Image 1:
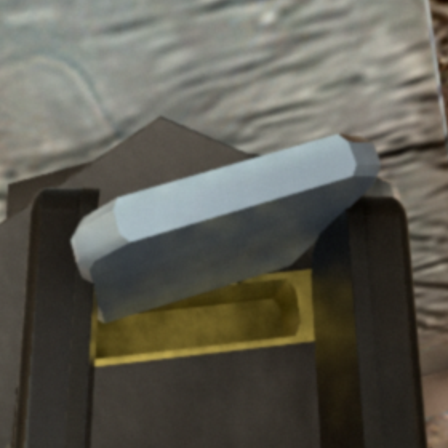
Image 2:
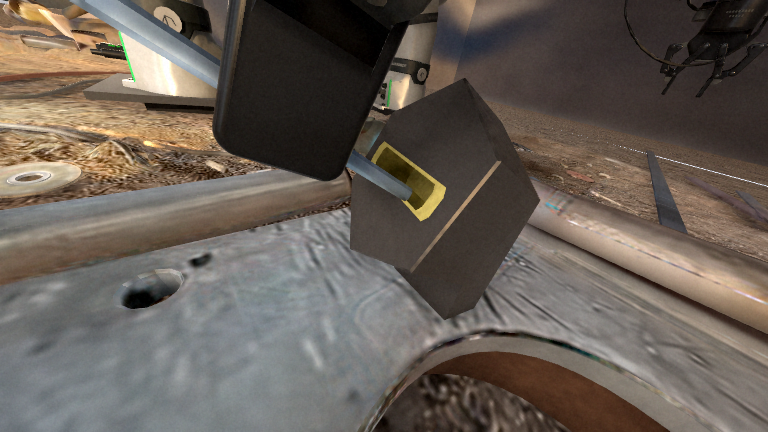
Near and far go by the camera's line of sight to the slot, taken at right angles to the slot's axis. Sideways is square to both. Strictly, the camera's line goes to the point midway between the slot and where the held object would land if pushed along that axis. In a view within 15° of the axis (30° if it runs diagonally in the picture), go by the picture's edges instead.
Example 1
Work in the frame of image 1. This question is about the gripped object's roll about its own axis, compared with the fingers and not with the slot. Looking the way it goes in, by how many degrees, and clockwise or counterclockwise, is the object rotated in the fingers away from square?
It's rotated 18° counterclockwise away from square.
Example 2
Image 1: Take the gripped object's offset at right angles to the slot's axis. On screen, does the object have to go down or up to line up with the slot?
Down
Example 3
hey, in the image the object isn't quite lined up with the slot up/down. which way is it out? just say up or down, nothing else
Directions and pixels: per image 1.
up
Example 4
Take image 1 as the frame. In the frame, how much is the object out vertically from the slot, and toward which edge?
5 mm, toward the top edge
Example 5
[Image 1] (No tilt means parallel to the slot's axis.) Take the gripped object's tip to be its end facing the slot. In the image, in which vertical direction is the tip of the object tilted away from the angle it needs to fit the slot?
Up
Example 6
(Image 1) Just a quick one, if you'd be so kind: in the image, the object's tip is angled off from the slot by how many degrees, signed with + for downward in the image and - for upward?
-4°
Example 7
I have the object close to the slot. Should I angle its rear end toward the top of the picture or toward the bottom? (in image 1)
Top
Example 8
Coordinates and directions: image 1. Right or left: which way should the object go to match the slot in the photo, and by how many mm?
Left, 2 mm
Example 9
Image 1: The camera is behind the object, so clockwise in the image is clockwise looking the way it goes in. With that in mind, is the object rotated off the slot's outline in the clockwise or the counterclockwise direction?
It's rotated off in the counterclockwise direction.
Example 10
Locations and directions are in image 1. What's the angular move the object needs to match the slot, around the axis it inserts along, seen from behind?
11 degrees clockwise
